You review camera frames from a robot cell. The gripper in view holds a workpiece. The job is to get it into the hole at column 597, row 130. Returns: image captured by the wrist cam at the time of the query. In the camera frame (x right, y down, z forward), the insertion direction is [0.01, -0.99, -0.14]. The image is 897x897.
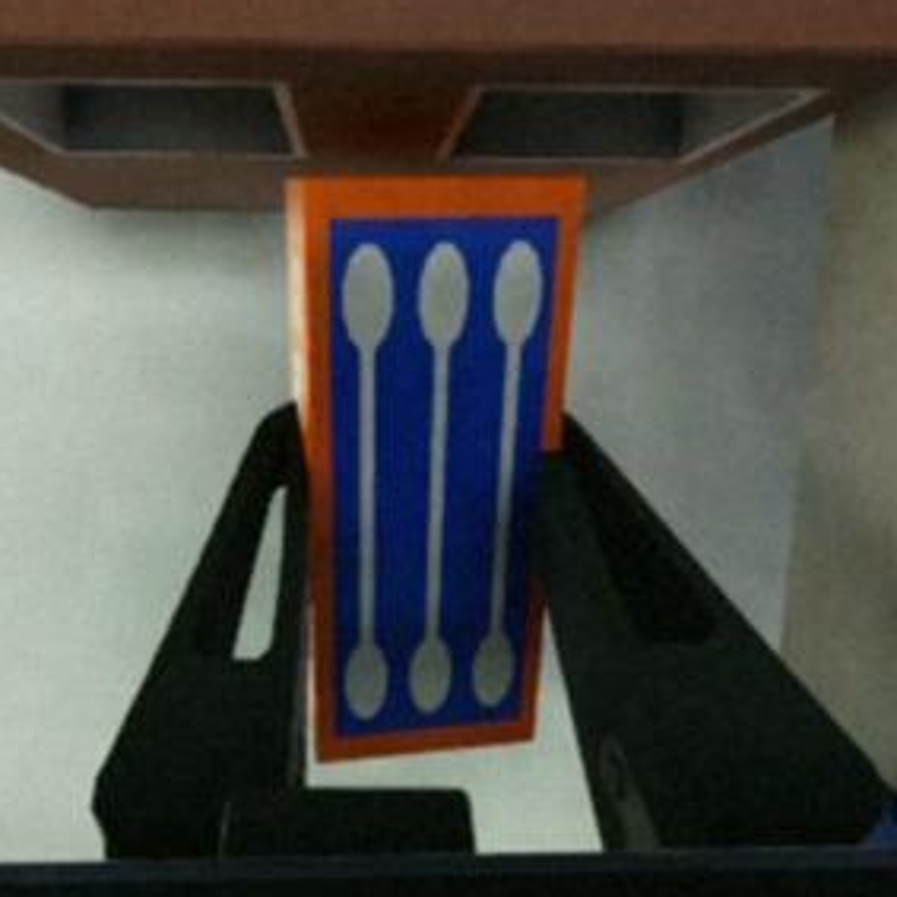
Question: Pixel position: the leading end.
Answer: (417, 176)
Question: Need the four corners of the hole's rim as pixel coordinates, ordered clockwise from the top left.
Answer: (484, 89), (809, 93), (678, 160), (446, 157)
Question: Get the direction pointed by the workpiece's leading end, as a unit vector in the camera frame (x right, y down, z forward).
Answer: [0.00, -0.95, -0.31]
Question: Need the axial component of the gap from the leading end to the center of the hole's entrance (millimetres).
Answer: 6
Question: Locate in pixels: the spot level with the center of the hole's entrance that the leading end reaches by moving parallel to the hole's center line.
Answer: (418, 132)
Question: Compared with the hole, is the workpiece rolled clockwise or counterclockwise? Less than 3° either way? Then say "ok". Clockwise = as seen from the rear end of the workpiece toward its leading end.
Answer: clockwise
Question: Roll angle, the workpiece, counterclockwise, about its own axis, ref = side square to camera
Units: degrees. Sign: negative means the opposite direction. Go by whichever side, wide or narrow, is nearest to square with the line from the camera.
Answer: -13
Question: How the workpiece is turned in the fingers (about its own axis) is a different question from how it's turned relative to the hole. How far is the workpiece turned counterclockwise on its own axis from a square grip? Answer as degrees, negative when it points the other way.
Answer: -7
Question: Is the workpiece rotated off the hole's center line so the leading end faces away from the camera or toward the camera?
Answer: toward
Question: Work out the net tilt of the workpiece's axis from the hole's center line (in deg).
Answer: 10
